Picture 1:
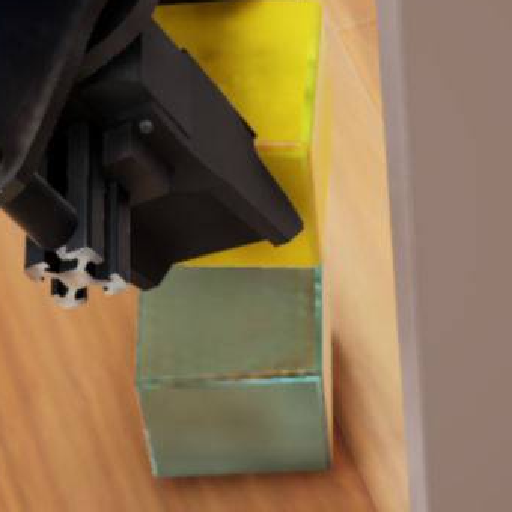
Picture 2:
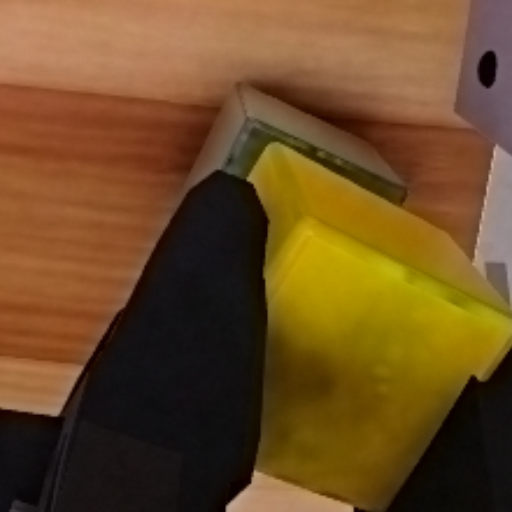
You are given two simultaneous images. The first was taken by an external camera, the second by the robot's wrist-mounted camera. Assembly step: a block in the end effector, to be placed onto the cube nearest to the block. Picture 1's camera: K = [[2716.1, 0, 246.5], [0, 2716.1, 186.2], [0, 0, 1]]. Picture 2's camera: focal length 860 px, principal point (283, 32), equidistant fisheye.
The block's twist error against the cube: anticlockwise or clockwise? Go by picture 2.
The twist error is clockwise.
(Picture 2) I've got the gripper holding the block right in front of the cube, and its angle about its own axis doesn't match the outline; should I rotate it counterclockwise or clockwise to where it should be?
Rotate it 4° counterclockwise.
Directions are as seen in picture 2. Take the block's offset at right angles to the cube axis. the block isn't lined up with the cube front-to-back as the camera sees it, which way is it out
forward, toward the camera
